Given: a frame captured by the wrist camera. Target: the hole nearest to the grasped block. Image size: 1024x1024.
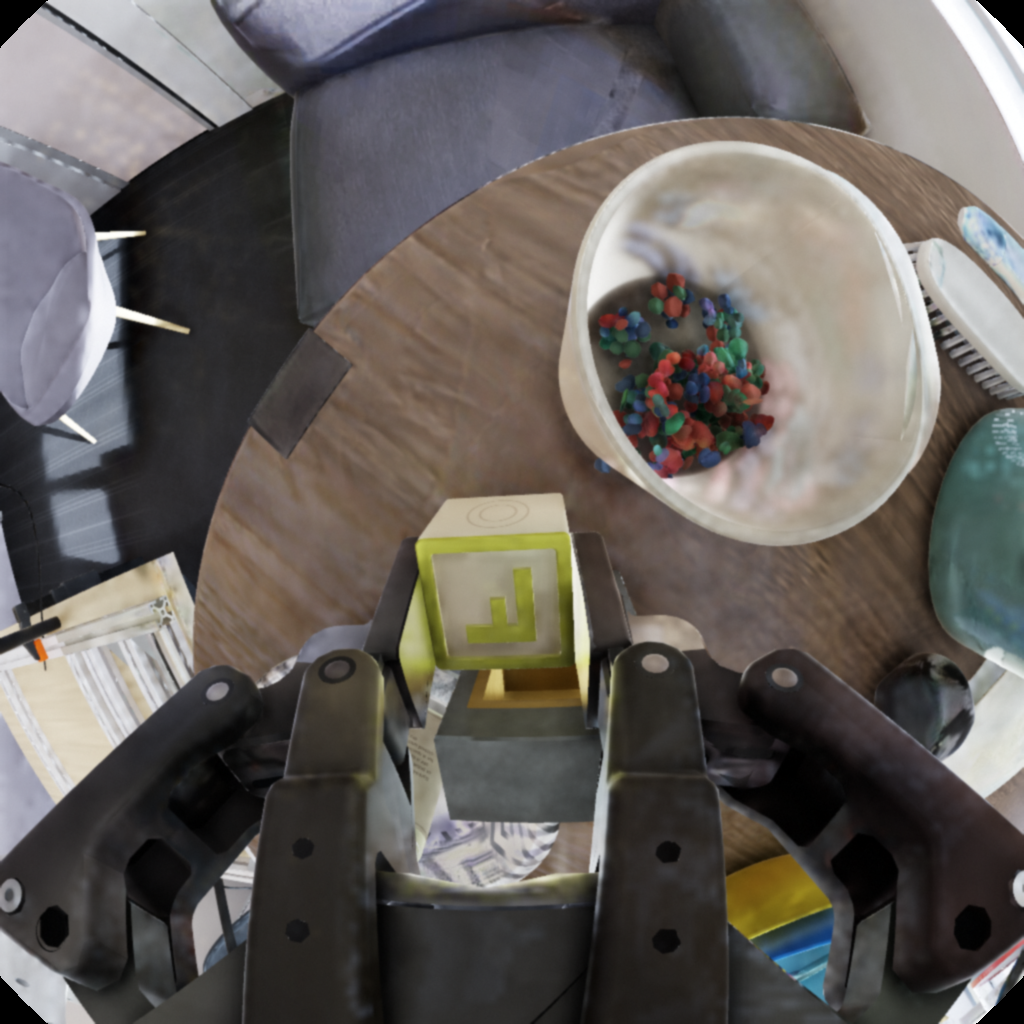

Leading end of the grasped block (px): [509, 631]
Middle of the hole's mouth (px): [551, 664]
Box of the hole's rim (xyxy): [482, 634, 618, 700]
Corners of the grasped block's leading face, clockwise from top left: [459, 603], [567, 599], [575, 667], [436, 670]
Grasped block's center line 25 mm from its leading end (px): [501, 530]
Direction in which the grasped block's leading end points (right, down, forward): [0.07, 0.96, 0.28]
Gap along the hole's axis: 11.4 mm
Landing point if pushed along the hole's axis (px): [512, 674]
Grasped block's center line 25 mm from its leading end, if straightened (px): [501, 527]

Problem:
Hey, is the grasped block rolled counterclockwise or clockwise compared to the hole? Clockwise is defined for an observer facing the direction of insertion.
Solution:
Counterclockwise

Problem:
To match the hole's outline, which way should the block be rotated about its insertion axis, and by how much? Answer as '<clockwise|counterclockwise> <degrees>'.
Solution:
clockwise 2

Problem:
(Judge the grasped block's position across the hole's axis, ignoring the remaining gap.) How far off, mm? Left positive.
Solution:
9.6 mm

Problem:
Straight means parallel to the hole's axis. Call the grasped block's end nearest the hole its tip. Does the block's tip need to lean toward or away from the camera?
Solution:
It needs to lean toward the camera.

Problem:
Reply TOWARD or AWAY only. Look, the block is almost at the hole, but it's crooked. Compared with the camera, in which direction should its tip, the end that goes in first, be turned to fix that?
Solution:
TOWARD

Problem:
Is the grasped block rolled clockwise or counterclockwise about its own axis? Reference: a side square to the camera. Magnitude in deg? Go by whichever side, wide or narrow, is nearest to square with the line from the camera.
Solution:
Clockwise, 6°

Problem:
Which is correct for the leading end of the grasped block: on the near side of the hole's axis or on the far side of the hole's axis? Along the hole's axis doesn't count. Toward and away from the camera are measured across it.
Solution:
Near side

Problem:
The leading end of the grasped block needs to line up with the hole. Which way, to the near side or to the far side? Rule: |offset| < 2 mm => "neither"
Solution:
Far side

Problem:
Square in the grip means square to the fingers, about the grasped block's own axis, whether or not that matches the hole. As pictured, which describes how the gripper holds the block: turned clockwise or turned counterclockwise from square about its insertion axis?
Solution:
It's held turned clockwise from square.

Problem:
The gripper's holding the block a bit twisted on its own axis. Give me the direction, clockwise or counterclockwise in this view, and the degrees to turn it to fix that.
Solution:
Counterclockwise, 3°
